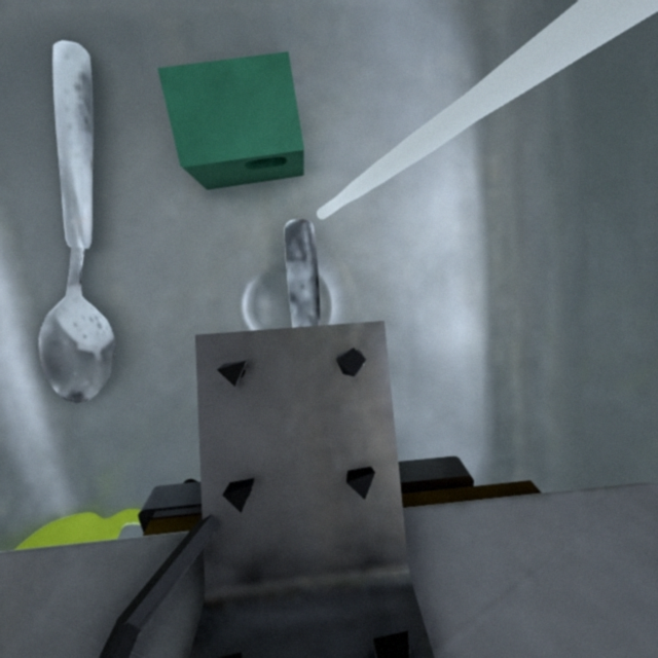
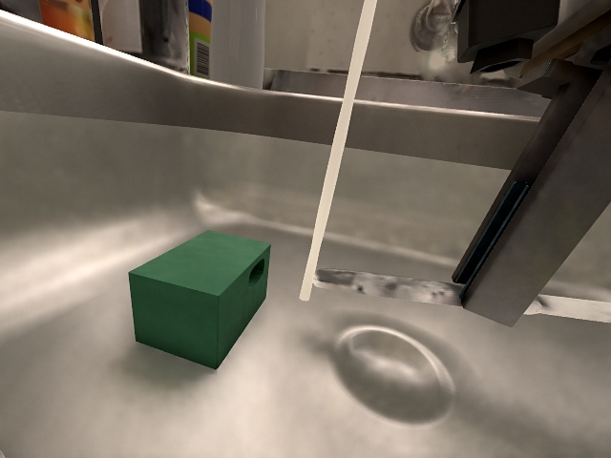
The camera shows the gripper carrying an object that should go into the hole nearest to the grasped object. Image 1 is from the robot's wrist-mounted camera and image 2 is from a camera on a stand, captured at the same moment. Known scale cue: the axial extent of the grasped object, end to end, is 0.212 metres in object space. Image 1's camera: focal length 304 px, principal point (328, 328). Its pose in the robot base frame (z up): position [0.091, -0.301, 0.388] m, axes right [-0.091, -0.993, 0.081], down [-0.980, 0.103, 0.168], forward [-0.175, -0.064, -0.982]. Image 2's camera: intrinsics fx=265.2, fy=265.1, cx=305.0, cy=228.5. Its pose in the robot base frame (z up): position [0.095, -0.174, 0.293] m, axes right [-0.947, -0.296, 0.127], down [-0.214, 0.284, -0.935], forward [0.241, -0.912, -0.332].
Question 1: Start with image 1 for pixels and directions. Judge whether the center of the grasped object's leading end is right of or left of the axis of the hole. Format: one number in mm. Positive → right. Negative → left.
11.2
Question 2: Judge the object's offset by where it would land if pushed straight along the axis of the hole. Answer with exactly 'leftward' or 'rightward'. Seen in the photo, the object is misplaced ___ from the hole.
rightward
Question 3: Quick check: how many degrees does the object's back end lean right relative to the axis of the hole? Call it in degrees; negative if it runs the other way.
-6
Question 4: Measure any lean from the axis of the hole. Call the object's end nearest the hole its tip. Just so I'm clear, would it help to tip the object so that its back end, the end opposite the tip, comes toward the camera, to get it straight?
No
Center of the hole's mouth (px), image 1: (266, 163)
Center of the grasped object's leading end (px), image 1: (298, 220)
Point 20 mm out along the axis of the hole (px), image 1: (273, 204)
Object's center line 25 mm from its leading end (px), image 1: (302, 268)
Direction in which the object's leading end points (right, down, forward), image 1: [-0.07, -1.00, -0.01]
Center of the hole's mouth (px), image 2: (256, 273)
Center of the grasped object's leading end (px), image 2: (314, 276)
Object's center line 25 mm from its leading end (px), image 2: (360, 282)
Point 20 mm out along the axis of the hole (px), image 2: (292, 281)
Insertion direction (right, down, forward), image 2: [-0.97, -0.19, 0.18]
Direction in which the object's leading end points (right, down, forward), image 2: [-0.95, -0.07, 0.32]
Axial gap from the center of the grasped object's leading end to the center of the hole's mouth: 29.5 mm
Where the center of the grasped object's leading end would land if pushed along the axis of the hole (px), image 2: (264, 264)
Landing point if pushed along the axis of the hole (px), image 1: (288, 160)
